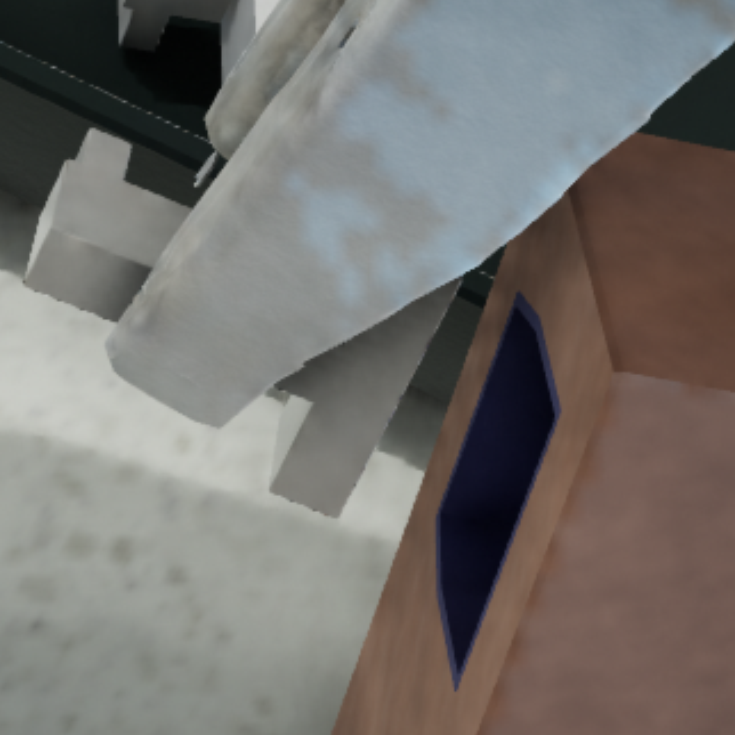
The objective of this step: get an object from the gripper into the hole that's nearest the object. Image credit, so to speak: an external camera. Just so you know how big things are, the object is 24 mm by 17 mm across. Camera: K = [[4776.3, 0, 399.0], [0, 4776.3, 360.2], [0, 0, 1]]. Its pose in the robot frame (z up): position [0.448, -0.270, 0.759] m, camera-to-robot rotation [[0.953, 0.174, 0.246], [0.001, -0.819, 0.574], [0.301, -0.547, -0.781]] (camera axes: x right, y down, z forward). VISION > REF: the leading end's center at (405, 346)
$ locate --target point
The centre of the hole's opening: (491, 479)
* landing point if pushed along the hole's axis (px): (491, 362)
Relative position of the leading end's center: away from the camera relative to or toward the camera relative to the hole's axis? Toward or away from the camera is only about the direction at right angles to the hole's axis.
away
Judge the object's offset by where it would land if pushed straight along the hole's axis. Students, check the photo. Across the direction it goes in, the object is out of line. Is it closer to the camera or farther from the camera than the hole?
Farther
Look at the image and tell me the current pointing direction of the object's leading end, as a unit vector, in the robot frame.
[0.98, -0.21, -0.05]
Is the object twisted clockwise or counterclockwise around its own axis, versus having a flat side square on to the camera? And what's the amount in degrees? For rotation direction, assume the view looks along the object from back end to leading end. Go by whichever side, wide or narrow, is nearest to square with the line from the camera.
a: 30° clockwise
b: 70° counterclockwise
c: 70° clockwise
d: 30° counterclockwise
a
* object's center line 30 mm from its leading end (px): (49, 202)
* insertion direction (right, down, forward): [0.95, 0.17, 0.25]
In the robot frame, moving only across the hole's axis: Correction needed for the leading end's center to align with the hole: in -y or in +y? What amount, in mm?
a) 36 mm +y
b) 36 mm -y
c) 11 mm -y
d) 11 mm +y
c
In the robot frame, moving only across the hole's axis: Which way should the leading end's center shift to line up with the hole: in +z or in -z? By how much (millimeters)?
0 mm
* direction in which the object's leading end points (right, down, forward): [0.91, 0.37, 0.16]
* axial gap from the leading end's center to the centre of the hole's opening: 7 mm
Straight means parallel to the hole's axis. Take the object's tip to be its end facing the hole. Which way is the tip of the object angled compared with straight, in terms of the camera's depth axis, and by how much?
Toward the camera, 5°
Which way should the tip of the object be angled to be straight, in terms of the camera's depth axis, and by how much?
Away from the camera, 5°
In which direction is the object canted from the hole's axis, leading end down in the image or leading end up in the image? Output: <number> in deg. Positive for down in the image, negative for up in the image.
12
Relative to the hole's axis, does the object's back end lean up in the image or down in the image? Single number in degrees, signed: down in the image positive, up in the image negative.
-12
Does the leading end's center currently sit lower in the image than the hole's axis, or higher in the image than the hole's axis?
higher
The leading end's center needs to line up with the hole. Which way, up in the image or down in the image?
down
